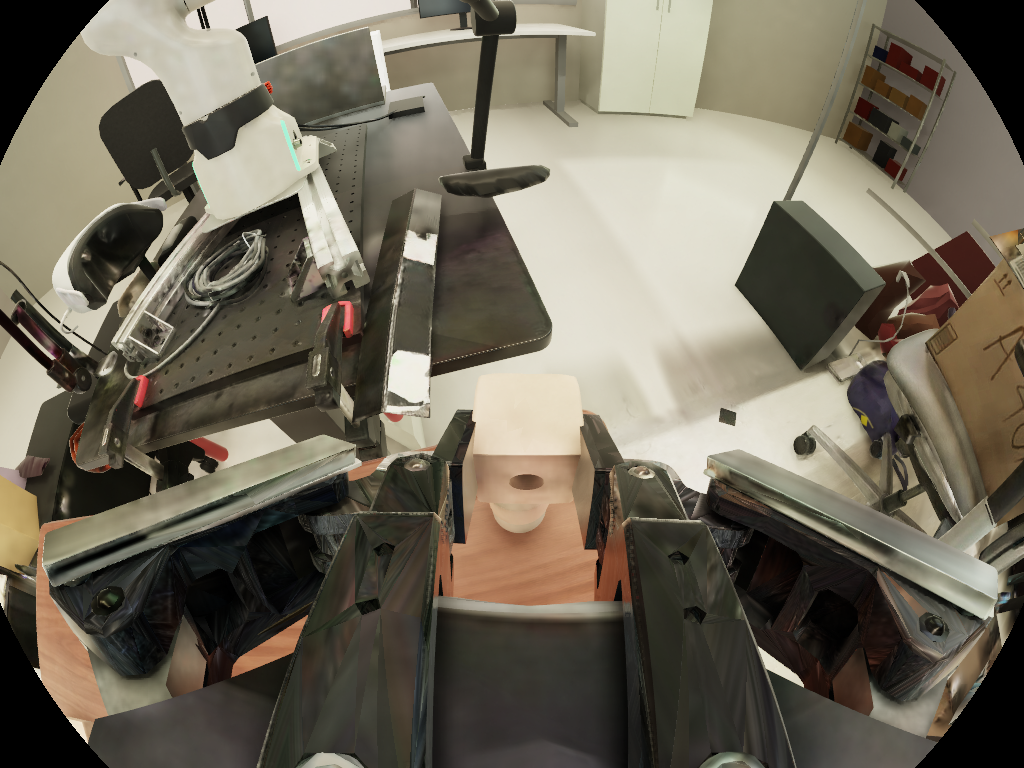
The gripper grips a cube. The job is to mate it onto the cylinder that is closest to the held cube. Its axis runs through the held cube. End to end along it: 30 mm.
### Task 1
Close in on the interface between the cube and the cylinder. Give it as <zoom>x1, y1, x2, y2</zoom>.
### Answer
<zoom>390, 370, 630, 610</zoom>
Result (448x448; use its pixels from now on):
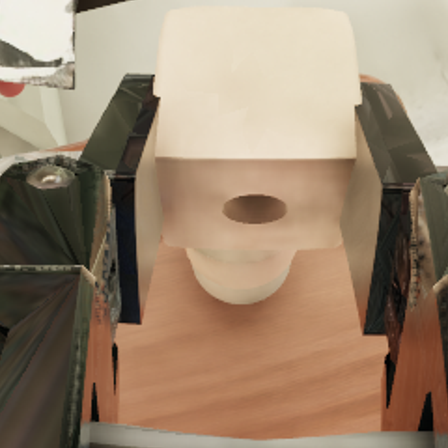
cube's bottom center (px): x=253, y=179
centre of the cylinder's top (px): x=239, y=197
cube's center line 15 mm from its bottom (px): x=255, y=133
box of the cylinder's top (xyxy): [170, 135, 307, 264]
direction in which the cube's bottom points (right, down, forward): [0.01, 0.67, 0.75]
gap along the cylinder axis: 2.50 cm
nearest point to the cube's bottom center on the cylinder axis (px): x=236, y=153
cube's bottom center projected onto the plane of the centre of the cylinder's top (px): x=253, y=220
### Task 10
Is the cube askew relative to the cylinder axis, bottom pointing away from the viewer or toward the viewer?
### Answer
toward
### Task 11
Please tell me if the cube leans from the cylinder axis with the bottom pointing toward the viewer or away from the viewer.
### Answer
toward
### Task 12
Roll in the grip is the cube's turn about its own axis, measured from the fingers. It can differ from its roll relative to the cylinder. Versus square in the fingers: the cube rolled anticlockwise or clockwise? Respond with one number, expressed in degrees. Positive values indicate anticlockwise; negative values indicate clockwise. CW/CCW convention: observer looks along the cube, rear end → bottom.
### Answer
1.3
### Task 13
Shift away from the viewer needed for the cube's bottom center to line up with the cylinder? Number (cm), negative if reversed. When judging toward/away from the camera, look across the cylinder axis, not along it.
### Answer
0.51
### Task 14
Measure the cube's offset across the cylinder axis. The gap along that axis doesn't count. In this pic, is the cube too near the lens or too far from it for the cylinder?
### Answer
Too near
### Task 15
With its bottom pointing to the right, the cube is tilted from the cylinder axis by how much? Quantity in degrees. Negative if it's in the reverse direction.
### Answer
-1.4
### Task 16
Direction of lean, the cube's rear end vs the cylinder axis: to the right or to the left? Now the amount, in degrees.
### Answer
right, 1.4°
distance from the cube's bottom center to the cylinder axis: 0.58 cm
